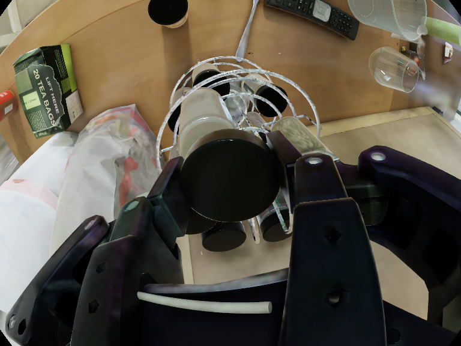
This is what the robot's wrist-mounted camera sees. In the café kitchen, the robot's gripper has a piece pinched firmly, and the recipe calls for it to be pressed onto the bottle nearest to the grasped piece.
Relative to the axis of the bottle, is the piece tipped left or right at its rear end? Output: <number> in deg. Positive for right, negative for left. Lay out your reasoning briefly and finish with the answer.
Leading end at [229, 172]
10 mm back along its center line: [230, 184]
If it were straight, that would be at [234, 186]
The difference has a component of 3.6 px left
At about 2.24 px/mm, that's 3.6 / 2.24 = 1.6 mm
Its rear end leans asin(1.6 / 10) = 9° that way, so its leading end points right
Answer: -9
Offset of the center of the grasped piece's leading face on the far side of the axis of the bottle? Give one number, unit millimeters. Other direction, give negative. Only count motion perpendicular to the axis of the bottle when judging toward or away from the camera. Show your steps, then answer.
Leading end at [229, 172], bottle at [209, 146]
Gap along the axis ≈ 38.0 mm
Pushed straight on, it lands at [218, 134]
Its miss has a component of 9.6 px to the near side
Scale that way ≈ 1.3 px/mm
Offset = 9.6 / 1.3 = 7.4 mm
Answer: -7.4
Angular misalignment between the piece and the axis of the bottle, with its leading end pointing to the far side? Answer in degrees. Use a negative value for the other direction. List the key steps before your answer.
Leading end at [229, 172]
10 mm back along its center line: [230, 184]
If it were straight, that would be at [234, 186]
The difference has a component of 2.7 px to the near side
At about 1.57 px/mm, that's 2.7 / 1.57 = 1.7 mm
Its rear end leans asin(1.7 / 10) = 10° that way, so its leading end points to the far side
Answer: 10
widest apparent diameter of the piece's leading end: 92 px
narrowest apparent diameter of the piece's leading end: 78 px
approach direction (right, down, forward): [-0.19, -0.64, 0.74]
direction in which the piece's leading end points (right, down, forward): [-0.01, -0.54, 0.84]
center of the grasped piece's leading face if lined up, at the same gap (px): [218, 186]
